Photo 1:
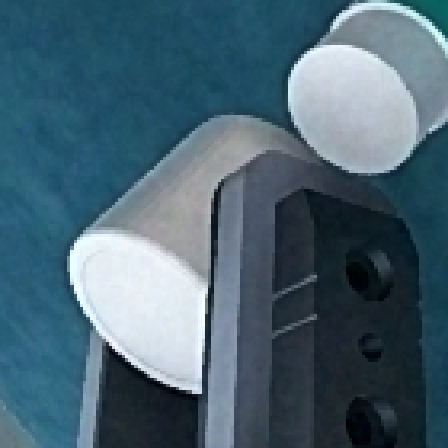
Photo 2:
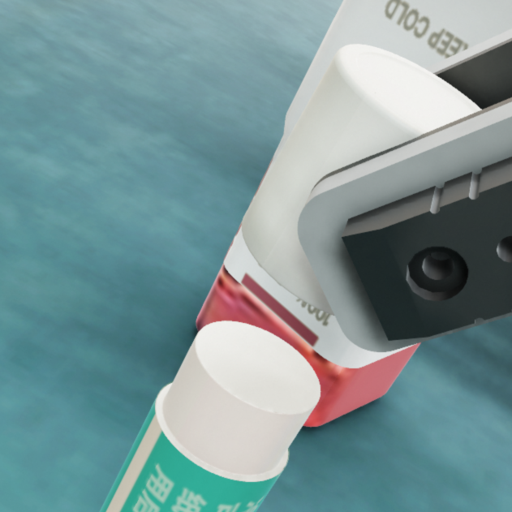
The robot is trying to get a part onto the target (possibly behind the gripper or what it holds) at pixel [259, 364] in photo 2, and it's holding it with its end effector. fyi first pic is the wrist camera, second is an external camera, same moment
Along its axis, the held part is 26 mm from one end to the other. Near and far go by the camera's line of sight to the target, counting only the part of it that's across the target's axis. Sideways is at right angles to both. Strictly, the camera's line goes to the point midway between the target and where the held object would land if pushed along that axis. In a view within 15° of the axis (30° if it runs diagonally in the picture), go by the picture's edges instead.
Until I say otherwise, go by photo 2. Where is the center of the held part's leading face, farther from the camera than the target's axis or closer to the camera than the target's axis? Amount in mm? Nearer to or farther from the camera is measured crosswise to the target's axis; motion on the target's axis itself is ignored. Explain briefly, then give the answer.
Photo 2: leading end at [320, 262], target at [259, 364]
Photo 1: leading end at [263, 194], target at [350, 111]
Let g be the gap along the axis, d the offset away from photo 2's camera, and s the offset to the right in photo 2
s ≈ 0.3 mm
In photo 2 it looks 16.7 mm out along the axis: 0.85 g + 0.53 d = 16.7
In photo 1 it looks 16.0 mm out along the axis: 0.65 g - 0.75 d + 0.16 s = 16.0
Solving: g = 21.4 mm, d = -2.8 mm
Answer: Closer, 2.8 mm
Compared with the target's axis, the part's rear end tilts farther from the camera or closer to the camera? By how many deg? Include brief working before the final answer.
If it were straight, the part would be seen about 65° from end-on
It's seen about 65° from end-on
Its rear end leans 65 - 65 = 0°
Answer: 0°
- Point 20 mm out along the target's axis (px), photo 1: [281, 180]
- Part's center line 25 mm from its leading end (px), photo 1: [154, 313]
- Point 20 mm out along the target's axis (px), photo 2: [317, 261]
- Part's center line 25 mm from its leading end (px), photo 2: [422, 105]
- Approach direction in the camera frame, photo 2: [-0.37, 0.69, 0.62]
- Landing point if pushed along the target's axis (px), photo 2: [256, 374]
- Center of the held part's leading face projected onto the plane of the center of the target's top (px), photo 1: [338, 120]
